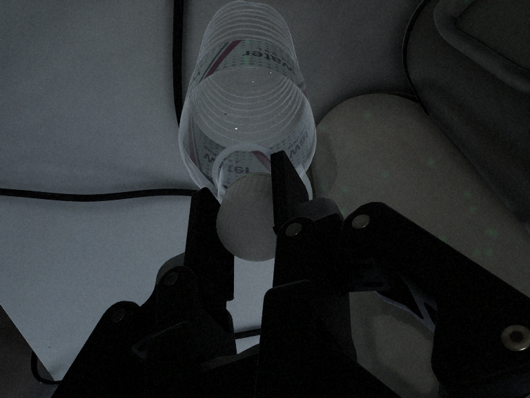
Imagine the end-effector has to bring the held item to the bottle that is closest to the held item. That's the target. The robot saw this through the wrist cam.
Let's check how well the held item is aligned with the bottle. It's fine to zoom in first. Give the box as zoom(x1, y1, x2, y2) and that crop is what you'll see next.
zoom(200, 150, 340, 290)
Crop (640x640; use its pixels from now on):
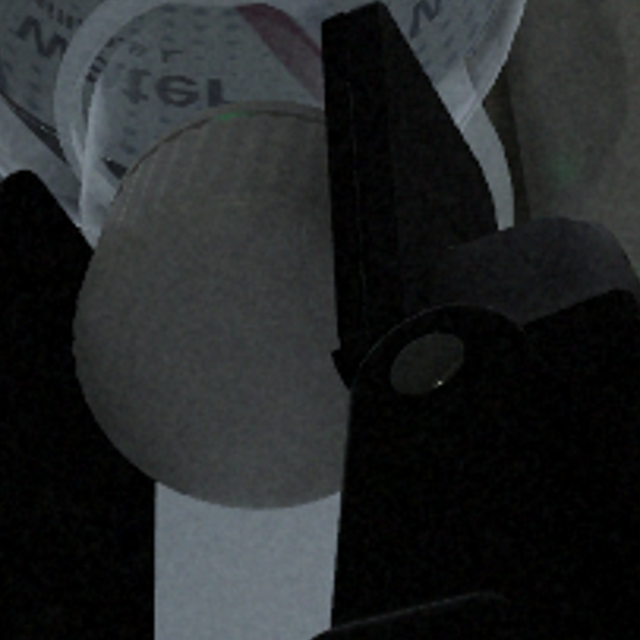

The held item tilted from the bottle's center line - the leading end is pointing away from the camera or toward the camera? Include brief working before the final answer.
If it were straight, the held item would be seen about 35° from end-on
It's seen about 26° from end-on
Its tail end leans 35 - 26 = 9° toward the camera, so its leading end points away from the camera
Answer: away

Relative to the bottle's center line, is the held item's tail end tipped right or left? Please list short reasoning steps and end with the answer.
Leading end at (272, 257)
10 mm back along its center line: (259, 312)
If it were straight, that would be at (274, 330)
The difference has a component of 14.7 px left
At about 12.91 px/mm, that's 14.7 / 12.91 = 1.1 mm
Its tail end leans asin(1.1 / 10) = 6° that way, so its leading end points right
Answer: left
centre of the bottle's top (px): (213, 216)
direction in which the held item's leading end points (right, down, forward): [0.09, -0.41, 0.91]
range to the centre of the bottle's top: 19.4 cm
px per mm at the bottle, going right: 12.0
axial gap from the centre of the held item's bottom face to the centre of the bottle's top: 5.9 mm
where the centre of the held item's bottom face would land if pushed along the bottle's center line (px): (270, 217)
